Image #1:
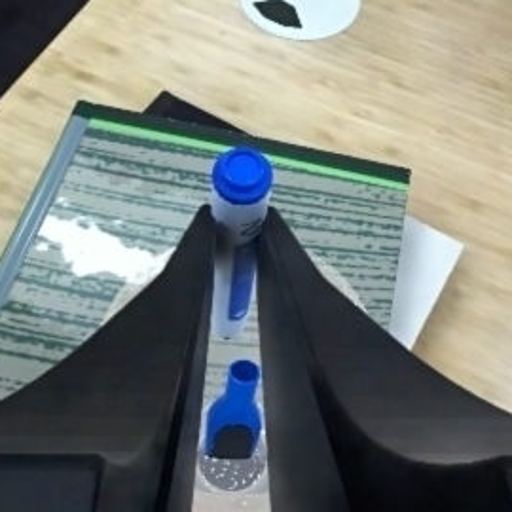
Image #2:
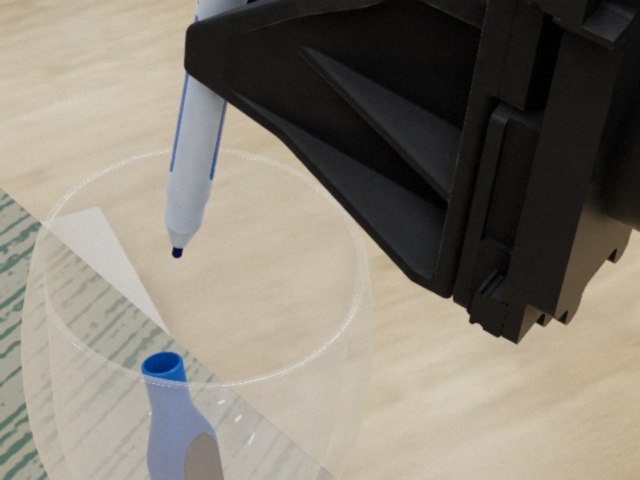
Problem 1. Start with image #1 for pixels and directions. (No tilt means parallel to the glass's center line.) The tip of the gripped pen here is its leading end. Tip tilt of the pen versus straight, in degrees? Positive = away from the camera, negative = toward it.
+6.1°
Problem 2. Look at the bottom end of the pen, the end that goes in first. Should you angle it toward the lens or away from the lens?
toward
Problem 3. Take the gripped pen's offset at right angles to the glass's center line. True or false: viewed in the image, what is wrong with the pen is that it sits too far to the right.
False
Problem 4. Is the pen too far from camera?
Yes
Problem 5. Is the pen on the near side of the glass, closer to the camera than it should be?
No
